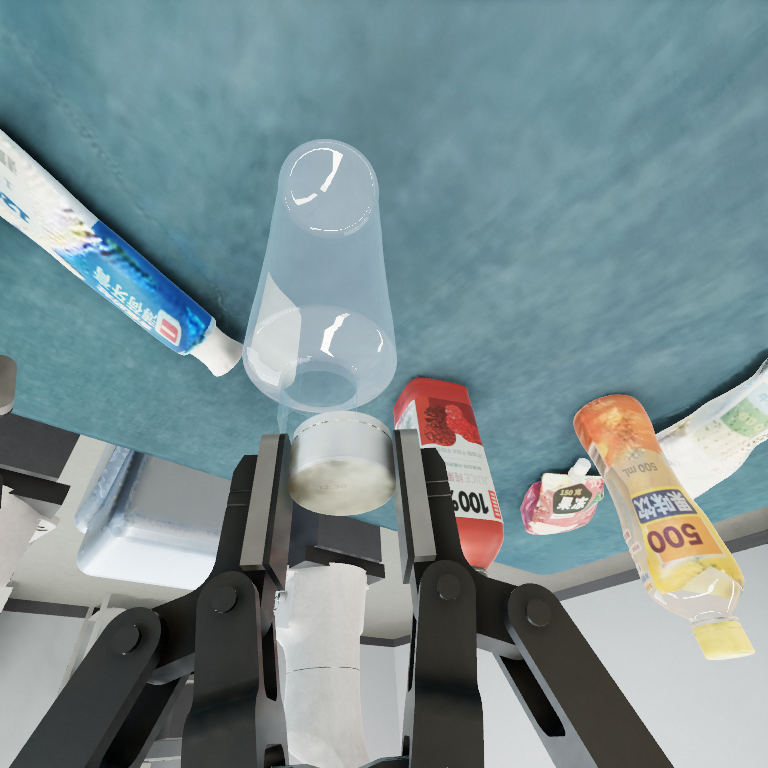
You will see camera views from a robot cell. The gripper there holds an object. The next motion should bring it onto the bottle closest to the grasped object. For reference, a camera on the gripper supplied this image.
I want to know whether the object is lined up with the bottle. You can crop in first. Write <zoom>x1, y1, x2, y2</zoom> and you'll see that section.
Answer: <zoom>240, 320, 470, 550</zoom>
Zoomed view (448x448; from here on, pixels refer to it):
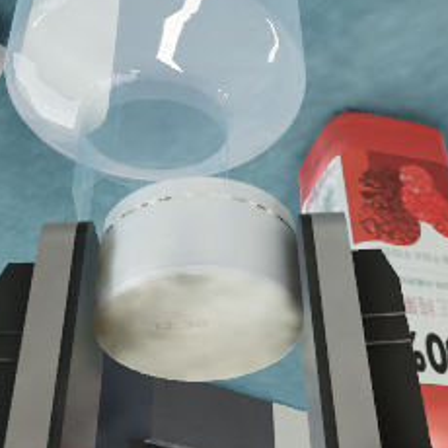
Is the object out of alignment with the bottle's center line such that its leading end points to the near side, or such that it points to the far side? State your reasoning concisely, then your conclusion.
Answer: Leading end at [200, 237]
10 mm back along its center line: [200, 290]
If it were straight, that would be at [200, 292]
The difference has a component of 1.6 px to the near side
At about 3.29 px/mm, that's 1.6 / 3.29 = 0.5 mm
Its rear end leans asin(0.5 / 10) = 3° that way, so its leading end points to the far side
=> far side
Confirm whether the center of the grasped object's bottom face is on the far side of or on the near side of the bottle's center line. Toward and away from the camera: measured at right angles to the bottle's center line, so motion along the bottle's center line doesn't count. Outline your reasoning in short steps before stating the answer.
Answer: Leading end at [200, 237], bottle at [152, 208]
Gap along the axis ≈ 4.2 mm
Pushed straight on, it lands at [200, 216]
Its miss has a component of 7.1 px to the far side
Scale that way ≈ 3.52 px/mm
Offset = 7.1 / 3.52 = 2.0 mm
=> far side
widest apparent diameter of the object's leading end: 195 px
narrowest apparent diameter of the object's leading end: 116 px
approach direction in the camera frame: [-0.06, -0.75, 0.66]
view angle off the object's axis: 54 degrees
